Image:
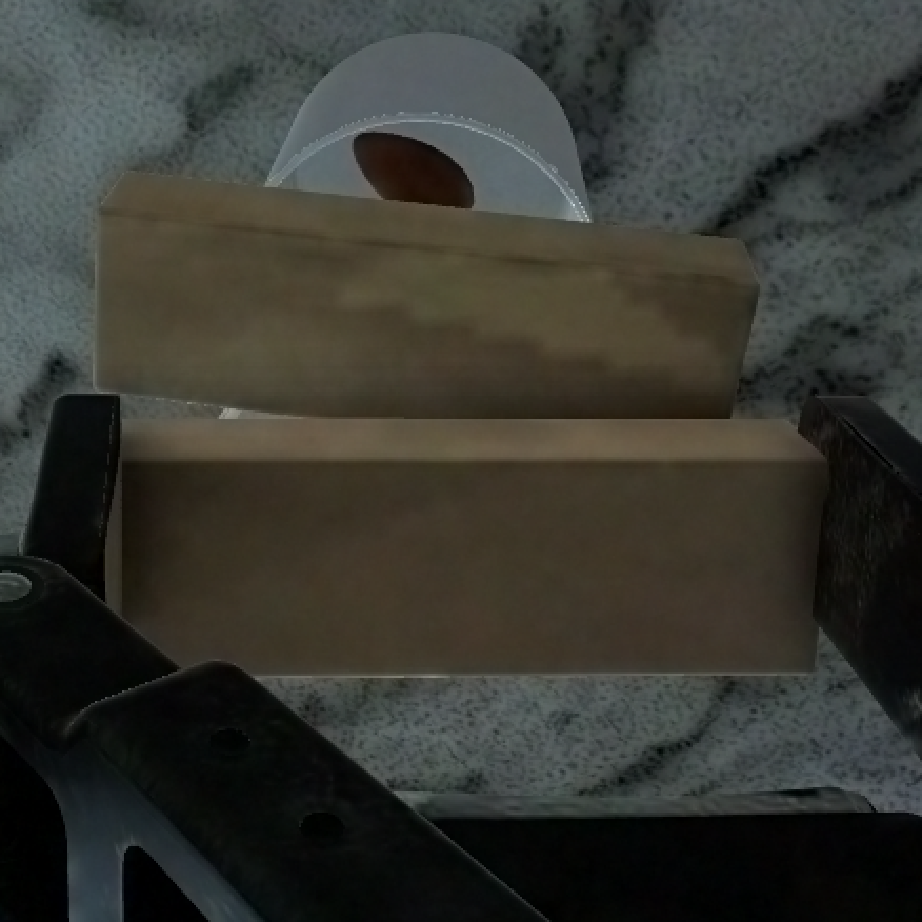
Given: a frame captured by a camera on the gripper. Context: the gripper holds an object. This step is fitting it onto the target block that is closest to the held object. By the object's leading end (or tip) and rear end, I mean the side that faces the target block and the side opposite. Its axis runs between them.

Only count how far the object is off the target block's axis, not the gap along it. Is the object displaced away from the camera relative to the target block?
Yes

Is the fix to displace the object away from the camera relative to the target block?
No

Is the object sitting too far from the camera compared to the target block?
Yes

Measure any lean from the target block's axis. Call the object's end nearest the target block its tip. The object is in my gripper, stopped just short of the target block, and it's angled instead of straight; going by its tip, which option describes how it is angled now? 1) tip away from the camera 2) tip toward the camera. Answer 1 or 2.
1

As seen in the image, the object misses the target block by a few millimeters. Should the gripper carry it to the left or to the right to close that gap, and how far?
To the left, 6 mm

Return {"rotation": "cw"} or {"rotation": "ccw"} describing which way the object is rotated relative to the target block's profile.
{"rotation": "ccw"}

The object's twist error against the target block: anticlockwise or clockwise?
The twist error is anticlockwise.

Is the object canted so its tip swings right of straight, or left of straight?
Left
